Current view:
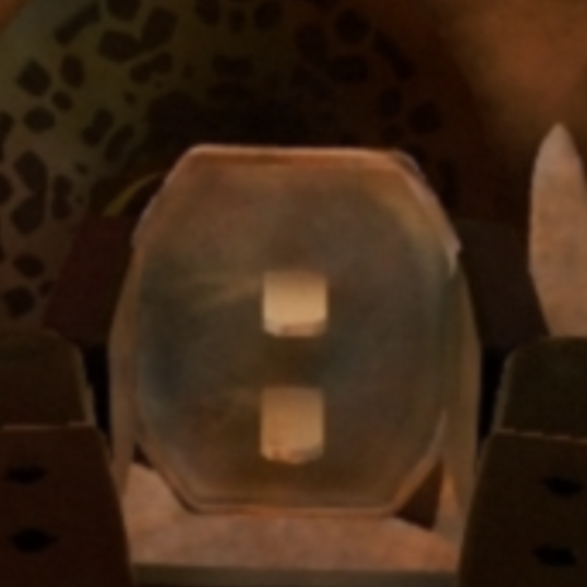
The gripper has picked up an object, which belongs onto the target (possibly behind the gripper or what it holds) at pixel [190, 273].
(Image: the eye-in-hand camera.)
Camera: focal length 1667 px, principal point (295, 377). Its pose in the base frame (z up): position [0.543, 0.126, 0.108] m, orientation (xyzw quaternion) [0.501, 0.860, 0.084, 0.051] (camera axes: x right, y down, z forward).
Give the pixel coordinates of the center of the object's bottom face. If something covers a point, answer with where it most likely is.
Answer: (294, 332)
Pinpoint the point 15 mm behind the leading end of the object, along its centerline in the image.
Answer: (293, 379)
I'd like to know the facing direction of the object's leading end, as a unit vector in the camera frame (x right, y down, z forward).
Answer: [0.00, -0.33, 0.95]
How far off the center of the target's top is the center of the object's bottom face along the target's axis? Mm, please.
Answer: Unclear from nearly end-on: roughly 14 to 35 mm. A look from the side would settle it.
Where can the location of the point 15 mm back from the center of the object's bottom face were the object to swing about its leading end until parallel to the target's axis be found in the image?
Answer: (293, 359)
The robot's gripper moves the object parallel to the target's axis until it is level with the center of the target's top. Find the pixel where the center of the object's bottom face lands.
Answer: (295, 291)
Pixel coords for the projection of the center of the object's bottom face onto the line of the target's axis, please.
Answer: (171, 311)
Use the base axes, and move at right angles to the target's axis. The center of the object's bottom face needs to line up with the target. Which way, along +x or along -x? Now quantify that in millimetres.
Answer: +x, 4.4 mm
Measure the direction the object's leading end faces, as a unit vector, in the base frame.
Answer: [-0.12, -0.07, -0.99]
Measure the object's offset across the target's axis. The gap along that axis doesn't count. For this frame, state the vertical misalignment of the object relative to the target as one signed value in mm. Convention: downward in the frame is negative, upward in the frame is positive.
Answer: -2.3 mm
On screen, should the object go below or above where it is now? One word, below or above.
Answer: above
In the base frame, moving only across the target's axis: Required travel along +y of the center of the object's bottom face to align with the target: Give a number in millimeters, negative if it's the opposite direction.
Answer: -12.3
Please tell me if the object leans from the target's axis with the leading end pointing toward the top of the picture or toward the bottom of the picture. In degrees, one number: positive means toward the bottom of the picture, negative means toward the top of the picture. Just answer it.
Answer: -7.8
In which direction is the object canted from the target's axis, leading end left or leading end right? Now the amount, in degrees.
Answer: 0.0°
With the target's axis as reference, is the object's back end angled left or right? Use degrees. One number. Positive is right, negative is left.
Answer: 0.0
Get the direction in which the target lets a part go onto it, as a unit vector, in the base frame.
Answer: [0.00, 0.00, -1.00]
